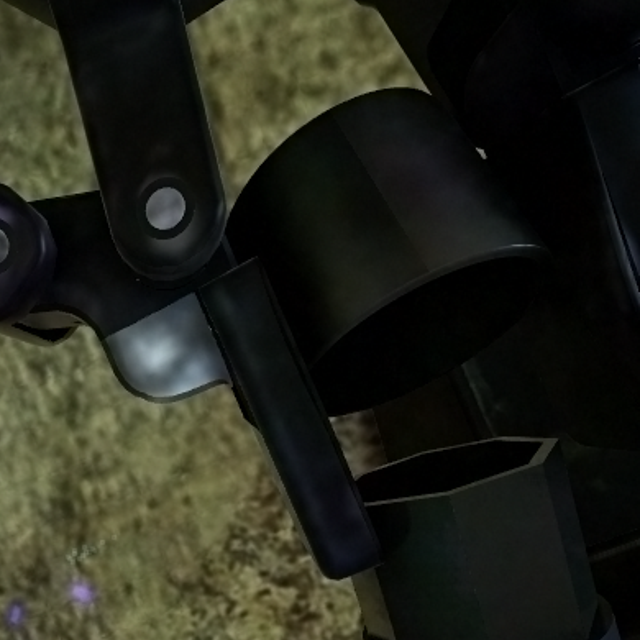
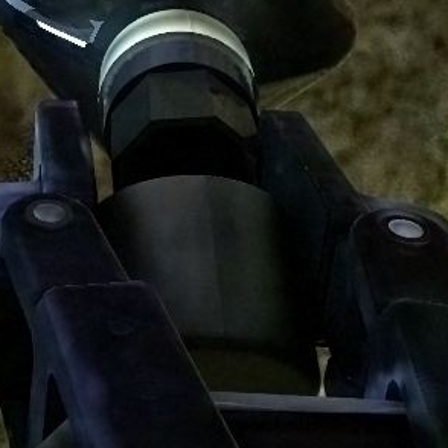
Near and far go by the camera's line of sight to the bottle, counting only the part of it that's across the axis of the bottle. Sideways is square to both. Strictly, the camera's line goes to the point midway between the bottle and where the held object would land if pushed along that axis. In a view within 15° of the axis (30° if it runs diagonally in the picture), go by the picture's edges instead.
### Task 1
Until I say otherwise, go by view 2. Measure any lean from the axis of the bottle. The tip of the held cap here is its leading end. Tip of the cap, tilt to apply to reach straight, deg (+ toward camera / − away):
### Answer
-26.7°
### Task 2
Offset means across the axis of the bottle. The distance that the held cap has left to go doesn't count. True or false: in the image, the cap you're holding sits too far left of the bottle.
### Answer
True
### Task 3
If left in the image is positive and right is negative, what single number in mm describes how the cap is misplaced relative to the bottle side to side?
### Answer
+1.7 mm
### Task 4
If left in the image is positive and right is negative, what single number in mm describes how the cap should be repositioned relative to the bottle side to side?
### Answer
-1.7 mm
